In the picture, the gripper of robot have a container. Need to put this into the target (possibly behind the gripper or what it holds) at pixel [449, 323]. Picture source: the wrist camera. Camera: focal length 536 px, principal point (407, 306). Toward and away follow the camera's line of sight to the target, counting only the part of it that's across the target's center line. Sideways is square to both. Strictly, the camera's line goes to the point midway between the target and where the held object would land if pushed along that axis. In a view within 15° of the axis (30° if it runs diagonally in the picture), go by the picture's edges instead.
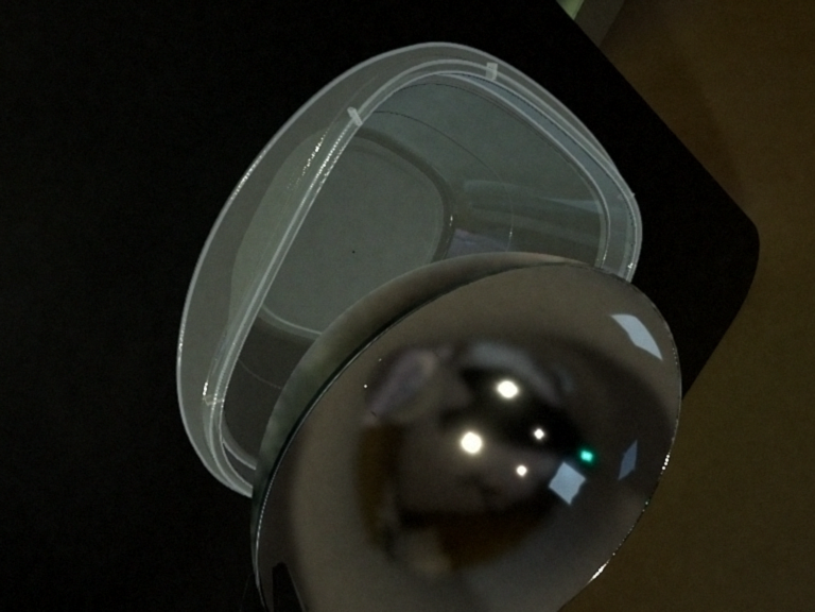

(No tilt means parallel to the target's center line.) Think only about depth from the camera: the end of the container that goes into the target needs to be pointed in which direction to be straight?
Toward the camera
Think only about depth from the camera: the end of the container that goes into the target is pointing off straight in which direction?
Away from the camera
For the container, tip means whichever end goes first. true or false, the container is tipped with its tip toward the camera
false
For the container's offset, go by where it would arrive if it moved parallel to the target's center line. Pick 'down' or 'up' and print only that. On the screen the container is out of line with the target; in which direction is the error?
down
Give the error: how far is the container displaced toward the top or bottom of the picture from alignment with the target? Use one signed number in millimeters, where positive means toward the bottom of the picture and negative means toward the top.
+26 mm
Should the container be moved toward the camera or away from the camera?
away from the camera
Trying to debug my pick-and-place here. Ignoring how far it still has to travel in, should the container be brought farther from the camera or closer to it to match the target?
Farther
